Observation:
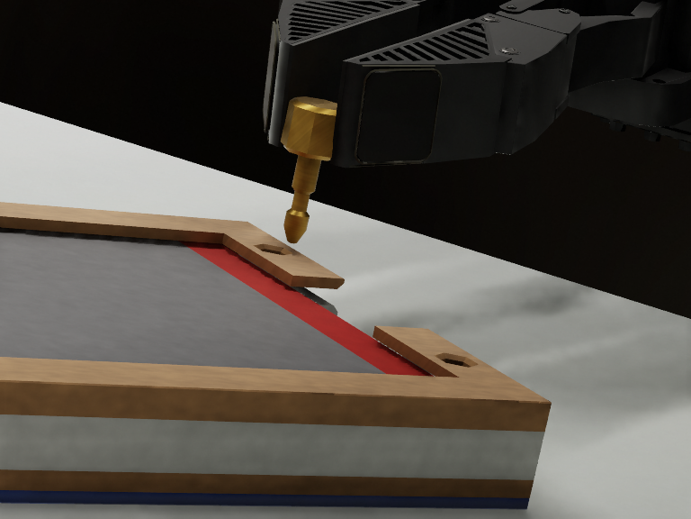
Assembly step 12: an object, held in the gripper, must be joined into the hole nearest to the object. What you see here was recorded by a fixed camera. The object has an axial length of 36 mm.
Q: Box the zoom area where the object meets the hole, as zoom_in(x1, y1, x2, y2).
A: zoom_in(200, 100, 380, 280)
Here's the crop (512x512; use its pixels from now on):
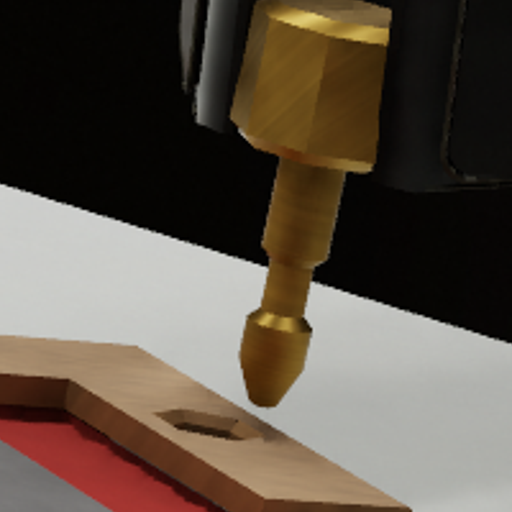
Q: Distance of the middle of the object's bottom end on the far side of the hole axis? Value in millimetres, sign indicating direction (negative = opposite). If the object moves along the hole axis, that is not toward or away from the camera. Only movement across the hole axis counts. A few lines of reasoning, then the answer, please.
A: Bottom at (262, 405), hole at (209, 424)
Gap along the axis ≈ 2.2 mm
Pushed straight in, it lands at (257, 429)
Its miss has a component of 5.3 px away from the camera
Scale that way ≈ 2.39 px/mm
Offset = 5.3 / 2.39 = 2.2 mm
=> 2.2
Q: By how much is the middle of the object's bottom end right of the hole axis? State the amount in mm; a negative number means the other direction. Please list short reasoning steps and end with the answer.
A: Bottom at (262, 405), hole at (209, 424)
Gap along the axis ≈ 2.2 mm
Pushed straight in, it lands at (257, 429)
Its miss has a component of 48.2 px right
Scale that way ≈ 11.23 px/mm
Offset = 48.2 / 11.23 = 4.3 mm
=> 4.3
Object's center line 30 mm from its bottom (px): (330, 80)
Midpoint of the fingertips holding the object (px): (326, 10)
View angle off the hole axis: 78°
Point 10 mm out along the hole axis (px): (230, 316)
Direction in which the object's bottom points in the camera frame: [-0.21, 0.95, 0.22]
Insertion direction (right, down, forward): [-0.20, 0.96, 0.21]
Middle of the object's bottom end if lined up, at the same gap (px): (213, 400)
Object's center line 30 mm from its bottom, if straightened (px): (328, 79)
